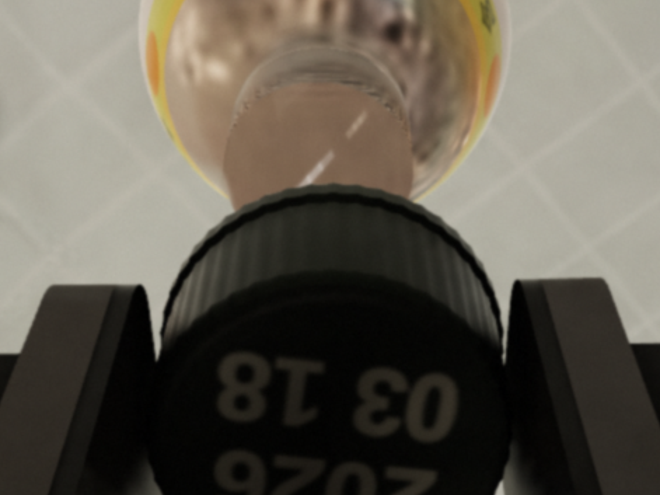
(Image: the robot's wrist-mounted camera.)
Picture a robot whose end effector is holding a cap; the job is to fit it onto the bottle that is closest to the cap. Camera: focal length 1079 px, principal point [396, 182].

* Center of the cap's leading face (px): [333, 338]
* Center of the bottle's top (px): [318, 172]
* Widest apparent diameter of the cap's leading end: 337 px
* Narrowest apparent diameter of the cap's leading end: 296 px
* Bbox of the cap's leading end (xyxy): [164, 181, 500, 478]
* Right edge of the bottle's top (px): [414, 175]
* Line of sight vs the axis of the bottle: 23 deg
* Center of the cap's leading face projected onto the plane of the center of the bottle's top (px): [335, 151]

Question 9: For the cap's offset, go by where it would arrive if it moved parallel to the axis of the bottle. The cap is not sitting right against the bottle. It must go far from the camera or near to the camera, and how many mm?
Far from the camera, by 3.0 mm.

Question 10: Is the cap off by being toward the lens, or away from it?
Toward the lens, 3.0 mm.

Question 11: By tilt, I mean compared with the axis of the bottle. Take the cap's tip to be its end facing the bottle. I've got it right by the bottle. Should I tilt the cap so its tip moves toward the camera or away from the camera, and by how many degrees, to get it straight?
Tip toward the camera, 2°

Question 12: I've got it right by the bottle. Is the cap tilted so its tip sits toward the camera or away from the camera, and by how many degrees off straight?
Tip away from the camera, 2°
